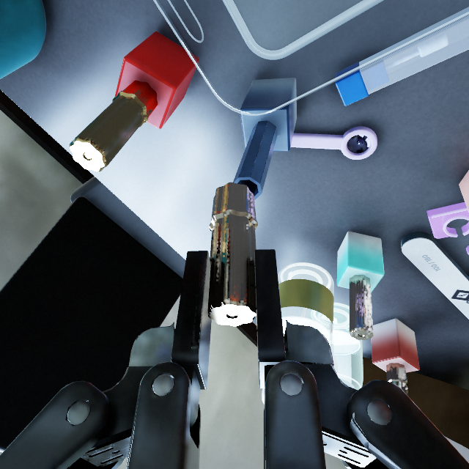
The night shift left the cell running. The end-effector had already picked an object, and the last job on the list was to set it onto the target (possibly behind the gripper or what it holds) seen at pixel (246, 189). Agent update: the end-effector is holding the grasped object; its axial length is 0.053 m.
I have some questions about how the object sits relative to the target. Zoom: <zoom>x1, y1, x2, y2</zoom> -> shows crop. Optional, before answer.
<zoom>110, 130, 290, 310</zoom>
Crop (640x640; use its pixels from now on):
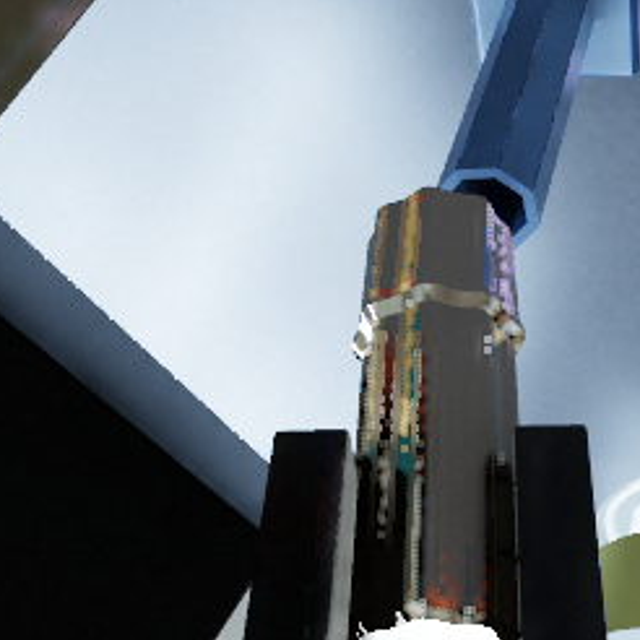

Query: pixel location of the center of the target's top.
(486, 210)

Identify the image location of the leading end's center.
(439, 241)

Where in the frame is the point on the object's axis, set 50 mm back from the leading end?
(434, 627)

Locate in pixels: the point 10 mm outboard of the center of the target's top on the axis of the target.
(469, 263)

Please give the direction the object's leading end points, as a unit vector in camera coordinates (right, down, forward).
[0.01, -0.76, 0.65]

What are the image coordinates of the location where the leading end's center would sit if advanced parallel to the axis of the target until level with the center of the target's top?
(457, 190)

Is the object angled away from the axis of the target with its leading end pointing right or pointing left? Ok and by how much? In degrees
Left, 13°

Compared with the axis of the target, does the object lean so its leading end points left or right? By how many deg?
Left, 13°

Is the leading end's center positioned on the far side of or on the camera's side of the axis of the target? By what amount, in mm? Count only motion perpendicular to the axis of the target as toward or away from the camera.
Camera's side, 1.5 mm

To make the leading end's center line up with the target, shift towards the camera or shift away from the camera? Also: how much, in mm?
Away, 1.5 mm

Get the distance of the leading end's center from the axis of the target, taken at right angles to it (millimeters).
4.4 mm
